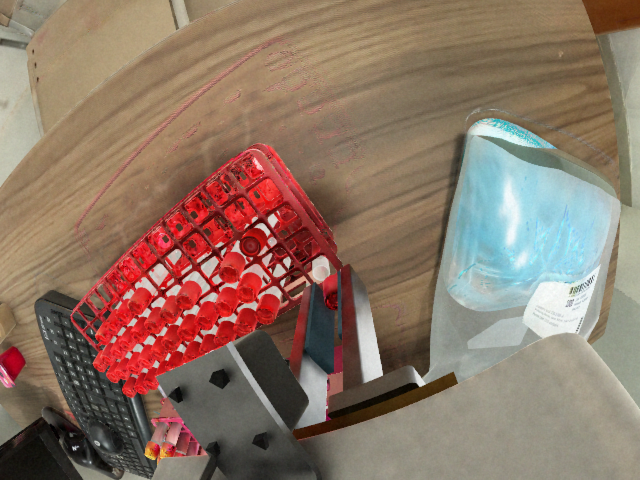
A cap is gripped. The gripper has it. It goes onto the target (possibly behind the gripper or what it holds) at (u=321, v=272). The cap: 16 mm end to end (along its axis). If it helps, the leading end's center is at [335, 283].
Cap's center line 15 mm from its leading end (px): [336, 300]
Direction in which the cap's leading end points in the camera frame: [-0.03, -0.51, 0.86]
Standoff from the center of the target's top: 13.1 mm
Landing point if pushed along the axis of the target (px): [333, 274]
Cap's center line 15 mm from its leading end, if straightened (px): [337, 296]
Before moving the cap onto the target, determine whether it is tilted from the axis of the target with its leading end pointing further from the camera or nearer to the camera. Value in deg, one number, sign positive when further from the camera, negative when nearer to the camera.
-11
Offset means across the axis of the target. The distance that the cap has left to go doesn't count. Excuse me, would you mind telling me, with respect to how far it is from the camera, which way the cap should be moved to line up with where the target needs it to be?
Nearer the camera
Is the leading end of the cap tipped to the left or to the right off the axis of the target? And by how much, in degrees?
Right, 2°
